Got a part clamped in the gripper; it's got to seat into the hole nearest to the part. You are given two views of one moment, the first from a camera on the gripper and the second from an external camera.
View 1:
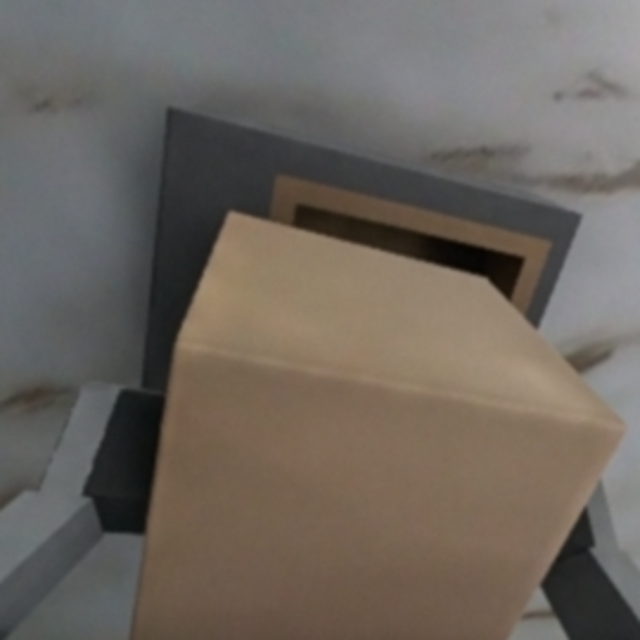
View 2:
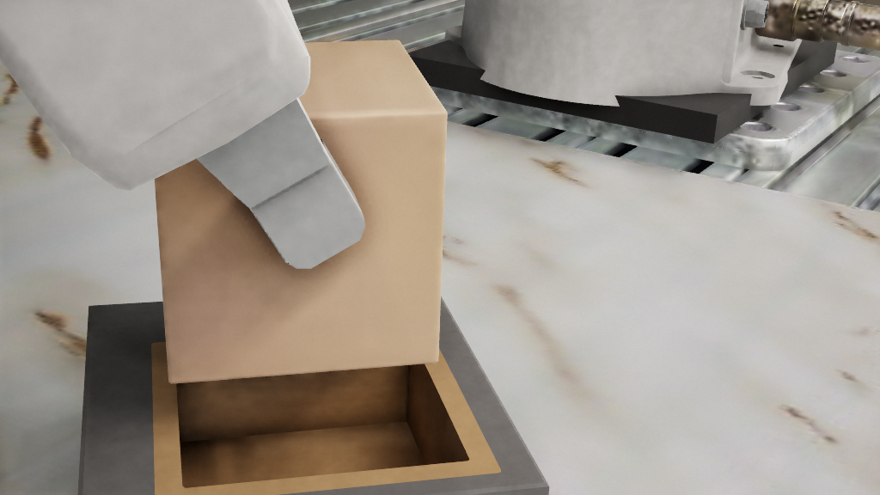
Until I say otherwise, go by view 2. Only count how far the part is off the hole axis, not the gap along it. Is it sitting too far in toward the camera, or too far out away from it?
Too far out away from it
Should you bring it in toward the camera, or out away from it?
In toward the camera
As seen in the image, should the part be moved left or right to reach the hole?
Right
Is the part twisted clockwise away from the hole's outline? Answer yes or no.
Yes
